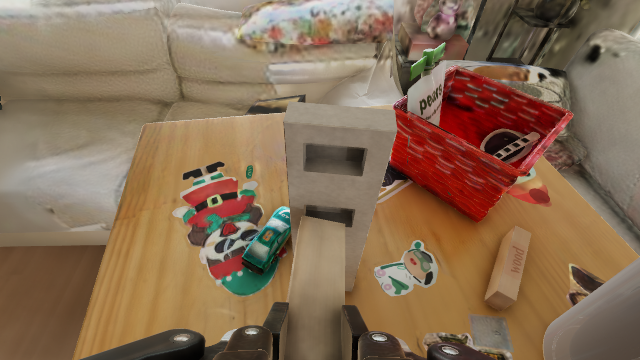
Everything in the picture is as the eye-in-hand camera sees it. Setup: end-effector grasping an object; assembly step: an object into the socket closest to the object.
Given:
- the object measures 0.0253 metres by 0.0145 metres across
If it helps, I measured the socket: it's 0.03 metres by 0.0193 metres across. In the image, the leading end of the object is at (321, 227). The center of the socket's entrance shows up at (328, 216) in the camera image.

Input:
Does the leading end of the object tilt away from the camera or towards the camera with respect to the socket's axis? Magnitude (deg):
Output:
away, 9°

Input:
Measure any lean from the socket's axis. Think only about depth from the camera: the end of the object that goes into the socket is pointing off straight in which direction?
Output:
Away from the camera

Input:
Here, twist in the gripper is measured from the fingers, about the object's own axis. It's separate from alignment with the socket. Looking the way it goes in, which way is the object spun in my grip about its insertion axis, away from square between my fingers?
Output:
Clockwise

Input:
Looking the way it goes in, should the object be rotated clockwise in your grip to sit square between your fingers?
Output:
No

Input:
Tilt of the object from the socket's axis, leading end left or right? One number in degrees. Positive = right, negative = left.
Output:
-1

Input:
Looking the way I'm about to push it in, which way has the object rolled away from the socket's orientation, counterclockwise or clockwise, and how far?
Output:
Clockwise, 9°.

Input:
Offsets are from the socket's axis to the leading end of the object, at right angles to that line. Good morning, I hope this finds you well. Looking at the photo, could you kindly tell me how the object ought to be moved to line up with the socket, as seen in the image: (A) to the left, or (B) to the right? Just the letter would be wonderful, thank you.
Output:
B

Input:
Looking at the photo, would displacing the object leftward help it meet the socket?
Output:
No

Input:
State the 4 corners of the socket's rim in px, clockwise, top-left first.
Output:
(303, 204), (355, 209), (351, 227), (303, 222)

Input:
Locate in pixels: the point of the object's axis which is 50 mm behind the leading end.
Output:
(313, 310)

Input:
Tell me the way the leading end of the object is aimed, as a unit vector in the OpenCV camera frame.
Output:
[0.07, -0.63, 0.77]

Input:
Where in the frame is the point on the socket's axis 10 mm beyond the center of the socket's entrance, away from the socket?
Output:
(327, 230)

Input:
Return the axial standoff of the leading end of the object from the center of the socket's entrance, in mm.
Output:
8.4 mm

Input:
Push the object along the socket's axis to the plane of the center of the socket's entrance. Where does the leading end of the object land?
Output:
(322, 215)

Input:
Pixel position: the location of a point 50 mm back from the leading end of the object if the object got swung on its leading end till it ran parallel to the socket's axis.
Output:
(311, 317)

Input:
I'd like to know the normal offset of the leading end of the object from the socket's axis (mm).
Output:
3.7 mm
